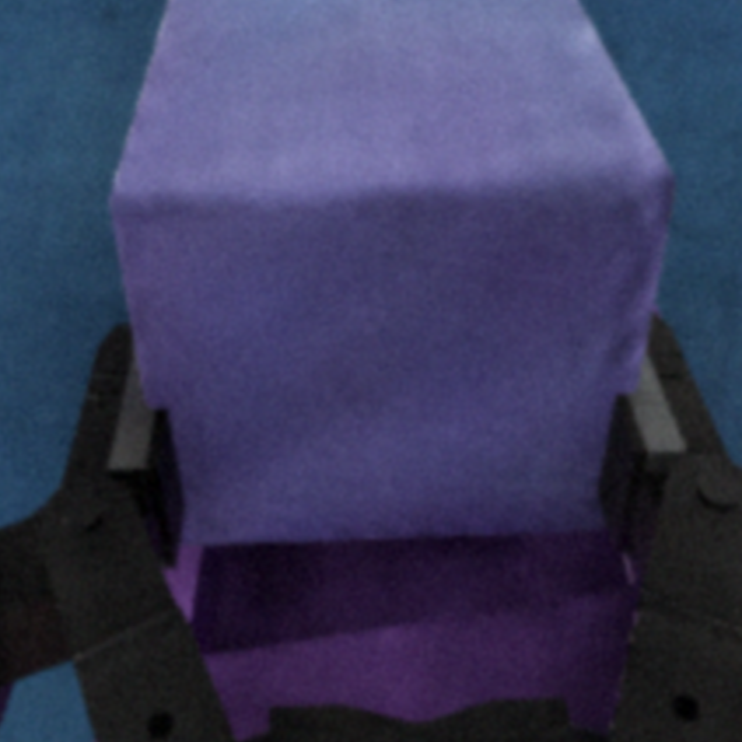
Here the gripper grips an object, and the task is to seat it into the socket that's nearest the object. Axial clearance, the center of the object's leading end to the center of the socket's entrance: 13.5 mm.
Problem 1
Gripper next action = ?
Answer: Tilt the object's tail end 12.8° left and 7.8° to the far side, pivoting on its leading end. Shift the object 1 mm left and 5 mm to the near side. Then slide it straight in.

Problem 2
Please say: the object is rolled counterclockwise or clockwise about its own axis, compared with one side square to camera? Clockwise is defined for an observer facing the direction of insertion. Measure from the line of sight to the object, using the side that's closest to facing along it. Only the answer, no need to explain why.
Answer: Counterclockwise

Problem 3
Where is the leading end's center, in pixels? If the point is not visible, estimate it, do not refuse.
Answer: (376, 369)

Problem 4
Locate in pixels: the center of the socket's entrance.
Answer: (393, 440)

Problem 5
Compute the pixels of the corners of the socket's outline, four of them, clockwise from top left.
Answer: (235, 345), (546, 280), (636, 588), (184, 659)

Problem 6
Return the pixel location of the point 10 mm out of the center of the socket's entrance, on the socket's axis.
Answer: (379, 403)

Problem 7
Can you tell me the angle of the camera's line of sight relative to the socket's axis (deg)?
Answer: 44.8°

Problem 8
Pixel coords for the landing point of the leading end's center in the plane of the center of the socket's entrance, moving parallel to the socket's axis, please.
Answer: (393, 420)
